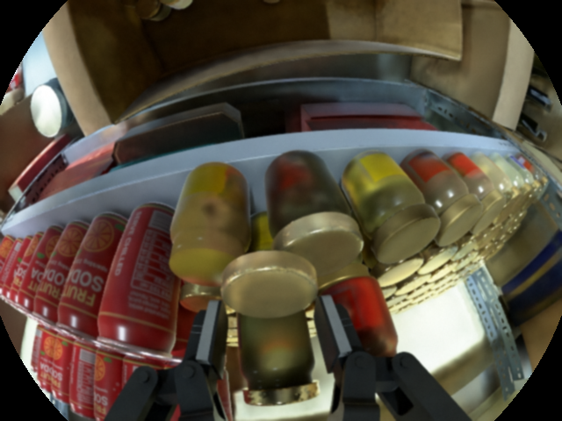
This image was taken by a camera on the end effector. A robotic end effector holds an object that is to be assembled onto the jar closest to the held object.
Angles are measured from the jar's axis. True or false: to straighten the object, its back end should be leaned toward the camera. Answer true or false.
false

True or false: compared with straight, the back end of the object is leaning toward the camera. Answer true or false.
true

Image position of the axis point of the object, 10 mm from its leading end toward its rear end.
[270, 298]

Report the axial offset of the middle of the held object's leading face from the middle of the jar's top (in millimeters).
7.8

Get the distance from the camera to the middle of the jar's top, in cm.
11.7 cm

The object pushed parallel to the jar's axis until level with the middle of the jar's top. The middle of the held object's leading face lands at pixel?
[267, 269]

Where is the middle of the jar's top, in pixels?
[207, 270]

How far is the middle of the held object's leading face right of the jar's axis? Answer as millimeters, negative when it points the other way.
33.7

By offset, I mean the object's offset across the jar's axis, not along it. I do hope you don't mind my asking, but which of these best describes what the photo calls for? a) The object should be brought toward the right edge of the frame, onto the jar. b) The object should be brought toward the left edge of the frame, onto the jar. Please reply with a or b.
b

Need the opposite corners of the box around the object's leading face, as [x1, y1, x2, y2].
[221, 249, 316, 304]

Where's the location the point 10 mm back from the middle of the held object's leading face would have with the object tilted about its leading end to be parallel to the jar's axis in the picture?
[271, 299]

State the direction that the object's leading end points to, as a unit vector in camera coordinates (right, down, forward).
[-0.08, -0.57, 0.81]

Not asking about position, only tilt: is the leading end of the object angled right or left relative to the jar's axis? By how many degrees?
4 degrees right

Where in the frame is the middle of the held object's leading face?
[269, 282]
